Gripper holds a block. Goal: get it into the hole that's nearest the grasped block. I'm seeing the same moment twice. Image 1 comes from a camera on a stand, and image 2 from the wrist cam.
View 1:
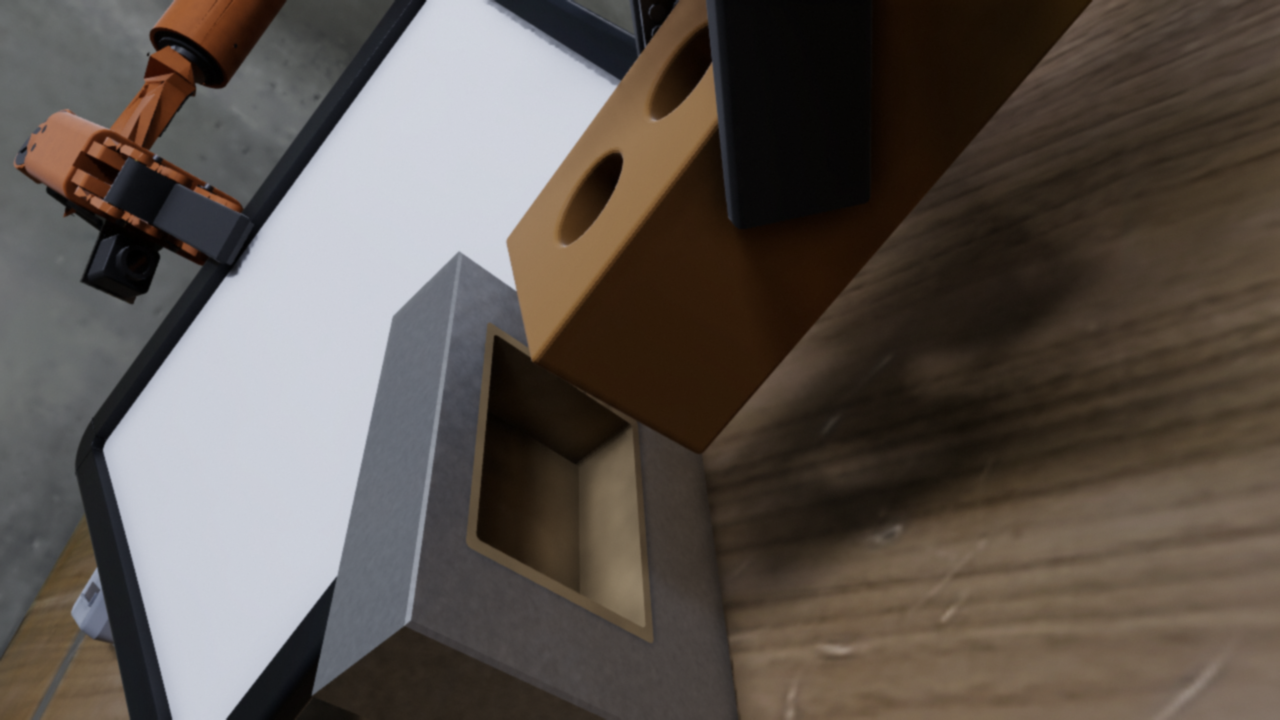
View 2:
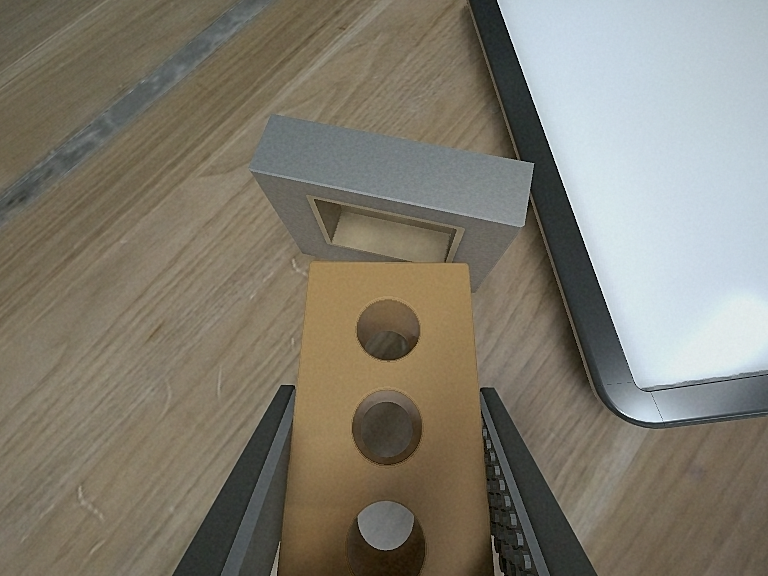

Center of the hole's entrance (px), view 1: (565, 473)
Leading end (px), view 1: (595, 342)
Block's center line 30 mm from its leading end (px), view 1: (690, 220)
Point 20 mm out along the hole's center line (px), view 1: (634, 420)
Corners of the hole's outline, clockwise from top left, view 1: (494, 333), (632, 425), (645, 629), (475, 538)
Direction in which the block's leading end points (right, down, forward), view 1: [-0.60, 0.75, 0.29]
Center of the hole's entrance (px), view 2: (385, 237)
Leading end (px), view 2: (388, 283)
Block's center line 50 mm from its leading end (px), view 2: (386, 426)
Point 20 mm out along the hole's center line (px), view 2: (373, 279)
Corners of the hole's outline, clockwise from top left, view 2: (313, 198), (457, 229), (443, 268), (331, 243)
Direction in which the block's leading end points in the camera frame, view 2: [0.02, -0.92, 0.38]
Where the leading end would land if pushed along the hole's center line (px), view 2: (403, 225)
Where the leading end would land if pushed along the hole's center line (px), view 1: (512, 411)

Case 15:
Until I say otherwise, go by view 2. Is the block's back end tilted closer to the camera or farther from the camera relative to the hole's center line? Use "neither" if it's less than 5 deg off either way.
Closer

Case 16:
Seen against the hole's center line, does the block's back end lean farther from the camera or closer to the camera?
Closer

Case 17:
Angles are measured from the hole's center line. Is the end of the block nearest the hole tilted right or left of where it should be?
left

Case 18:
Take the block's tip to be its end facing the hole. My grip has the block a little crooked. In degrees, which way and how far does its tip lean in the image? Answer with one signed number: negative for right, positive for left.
13°

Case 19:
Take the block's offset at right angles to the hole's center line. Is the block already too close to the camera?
Yes

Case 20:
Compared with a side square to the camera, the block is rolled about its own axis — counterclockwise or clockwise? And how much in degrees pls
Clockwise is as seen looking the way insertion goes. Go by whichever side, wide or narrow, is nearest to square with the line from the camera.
0 deg

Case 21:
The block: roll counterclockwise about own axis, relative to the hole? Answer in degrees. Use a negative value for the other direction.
-1

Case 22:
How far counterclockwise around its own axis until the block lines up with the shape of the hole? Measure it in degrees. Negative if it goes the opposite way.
1

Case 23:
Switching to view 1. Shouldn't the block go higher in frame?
No

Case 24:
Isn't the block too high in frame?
Yes

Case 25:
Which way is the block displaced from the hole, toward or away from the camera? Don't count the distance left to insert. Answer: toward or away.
toward

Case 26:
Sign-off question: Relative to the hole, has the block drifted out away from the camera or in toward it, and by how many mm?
In toward the camera, 1.1 mm
